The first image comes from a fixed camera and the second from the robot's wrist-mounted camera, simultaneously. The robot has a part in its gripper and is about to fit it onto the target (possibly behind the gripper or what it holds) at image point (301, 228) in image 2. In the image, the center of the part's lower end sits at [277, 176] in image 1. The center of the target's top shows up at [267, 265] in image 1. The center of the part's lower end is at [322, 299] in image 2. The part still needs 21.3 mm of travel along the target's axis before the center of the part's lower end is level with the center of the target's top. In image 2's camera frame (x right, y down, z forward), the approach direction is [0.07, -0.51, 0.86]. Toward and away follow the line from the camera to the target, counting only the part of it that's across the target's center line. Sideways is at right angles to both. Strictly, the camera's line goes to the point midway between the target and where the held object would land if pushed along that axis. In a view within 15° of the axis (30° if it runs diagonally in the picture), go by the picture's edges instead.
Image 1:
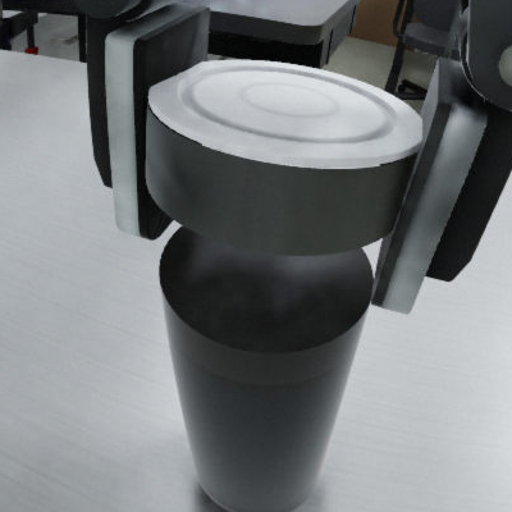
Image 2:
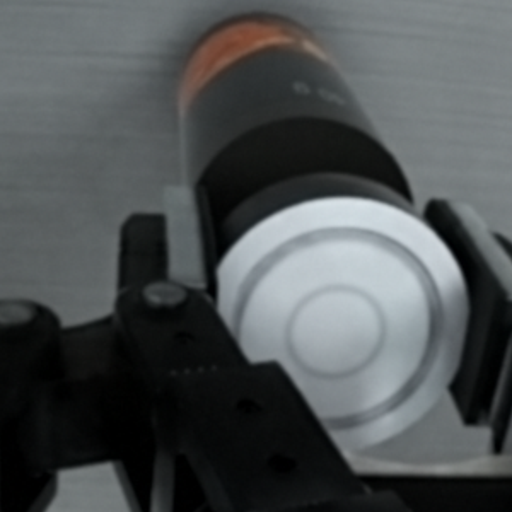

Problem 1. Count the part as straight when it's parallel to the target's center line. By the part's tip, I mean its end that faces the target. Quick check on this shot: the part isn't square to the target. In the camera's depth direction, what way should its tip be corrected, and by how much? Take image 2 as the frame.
Toward the camera, 5°

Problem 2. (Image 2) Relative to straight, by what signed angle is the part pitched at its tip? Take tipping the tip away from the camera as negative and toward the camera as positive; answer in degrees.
-5°

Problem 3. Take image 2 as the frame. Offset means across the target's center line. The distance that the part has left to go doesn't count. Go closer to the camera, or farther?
Closer.

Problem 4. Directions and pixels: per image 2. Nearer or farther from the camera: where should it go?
nearer

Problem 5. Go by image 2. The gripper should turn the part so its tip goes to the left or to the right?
So the tip goes to the right.
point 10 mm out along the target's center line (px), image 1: [270, 223]
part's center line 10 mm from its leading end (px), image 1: [286, 116]
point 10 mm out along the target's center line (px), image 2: [309, 253]
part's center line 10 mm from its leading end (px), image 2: [333, 325]
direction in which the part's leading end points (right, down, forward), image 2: [0.05, -0.42, 0.90]
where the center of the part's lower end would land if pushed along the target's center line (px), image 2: [305, 240]
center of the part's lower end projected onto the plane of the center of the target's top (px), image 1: [268, 275]
